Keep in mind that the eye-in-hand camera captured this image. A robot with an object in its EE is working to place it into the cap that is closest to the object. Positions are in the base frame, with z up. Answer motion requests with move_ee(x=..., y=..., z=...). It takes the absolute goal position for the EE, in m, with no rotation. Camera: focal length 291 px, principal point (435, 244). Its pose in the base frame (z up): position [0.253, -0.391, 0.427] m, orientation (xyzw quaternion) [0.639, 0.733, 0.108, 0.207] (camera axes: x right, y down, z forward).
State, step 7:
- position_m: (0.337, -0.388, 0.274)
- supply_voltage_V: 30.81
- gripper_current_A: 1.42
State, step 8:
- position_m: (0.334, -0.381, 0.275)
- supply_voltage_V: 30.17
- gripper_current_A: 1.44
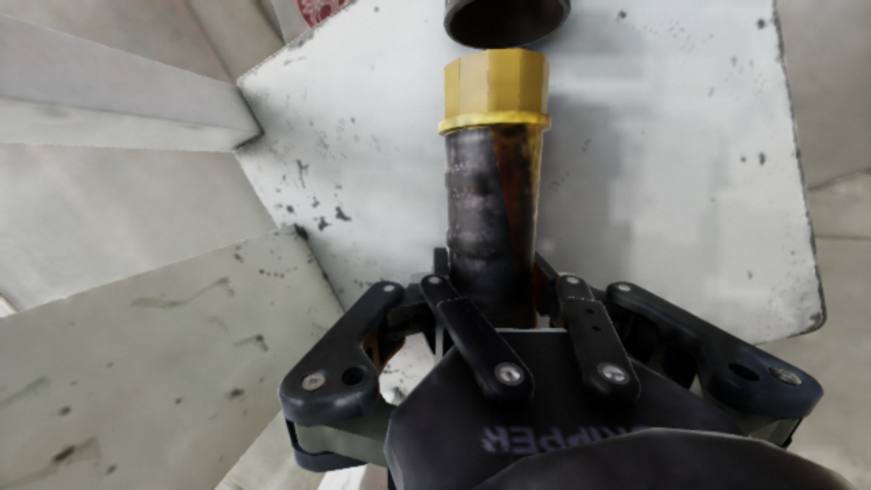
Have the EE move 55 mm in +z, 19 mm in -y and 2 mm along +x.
move_ee(x=0.336, y=-0.400, z=0.330)
